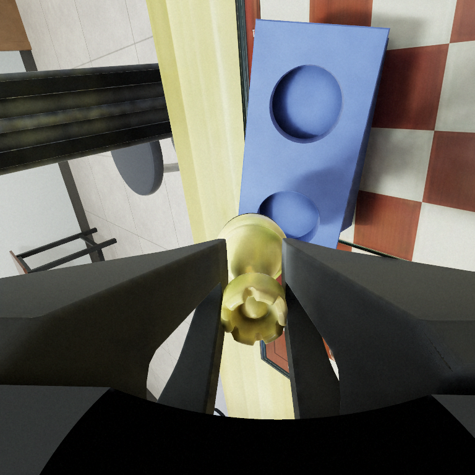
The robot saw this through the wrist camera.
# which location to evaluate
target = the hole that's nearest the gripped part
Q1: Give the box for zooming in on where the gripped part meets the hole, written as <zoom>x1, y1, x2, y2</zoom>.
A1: <zoom>150, 130, 380, 360</zoom>
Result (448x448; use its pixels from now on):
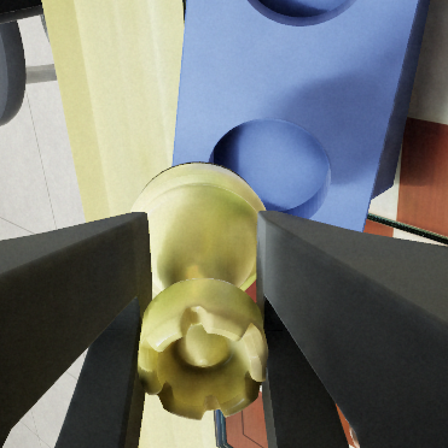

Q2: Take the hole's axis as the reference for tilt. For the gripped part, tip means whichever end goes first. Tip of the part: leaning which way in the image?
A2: Left

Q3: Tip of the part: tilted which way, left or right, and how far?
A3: 10.1° to the left

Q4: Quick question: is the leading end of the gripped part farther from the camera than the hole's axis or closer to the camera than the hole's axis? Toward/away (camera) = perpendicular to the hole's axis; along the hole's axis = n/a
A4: closer

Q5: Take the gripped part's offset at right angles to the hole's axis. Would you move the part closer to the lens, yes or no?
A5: No
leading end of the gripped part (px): [197, 220]
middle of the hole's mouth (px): [267, 177]
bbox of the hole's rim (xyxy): [206, 118, 330, 231]
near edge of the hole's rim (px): [283, 120]
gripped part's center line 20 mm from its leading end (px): [199, 278]
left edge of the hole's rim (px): [207, 162]
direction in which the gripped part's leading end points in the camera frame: [0.02, -0.43, 0.90]
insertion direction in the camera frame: [0.19, -0.42, 0.88]
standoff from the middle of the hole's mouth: 3.59 cm
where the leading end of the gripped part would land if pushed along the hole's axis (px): [221, 152]
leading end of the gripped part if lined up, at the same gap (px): [255, 251]
